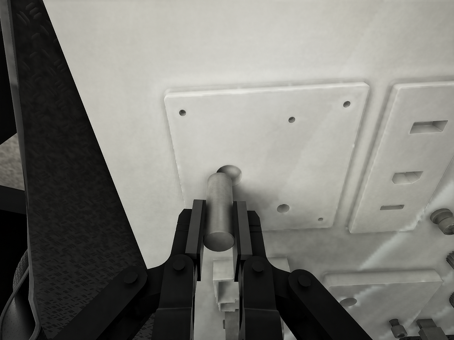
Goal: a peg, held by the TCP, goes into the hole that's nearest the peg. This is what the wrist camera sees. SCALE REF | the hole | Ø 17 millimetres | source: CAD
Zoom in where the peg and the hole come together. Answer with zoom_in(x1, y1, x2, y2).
zoom_in(170, 150, 280, 260)
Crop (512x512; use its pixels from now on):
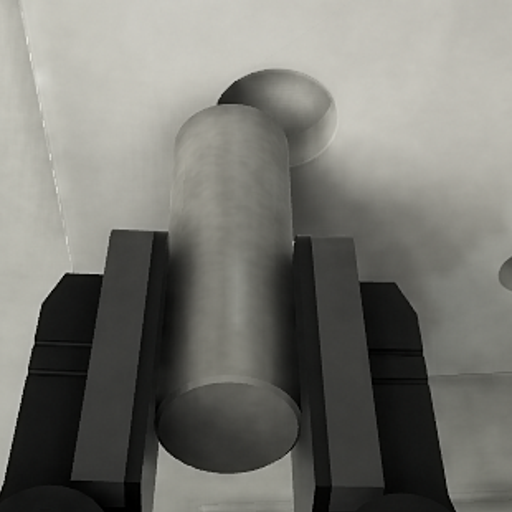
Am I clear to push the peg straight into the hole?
No. Move the peg 6 mm to the right and 4 mm nearer to the camera. Then slide it straight in.
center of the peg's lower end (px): (231, 147)
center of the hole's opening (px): (275, 120)
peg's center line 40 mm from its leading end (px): (229, 362)
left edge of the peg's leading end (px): (174, 148)
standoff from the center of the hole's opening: 1 mm
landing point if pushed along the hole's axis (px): (231, 144)
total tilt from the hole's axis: 0 degrees
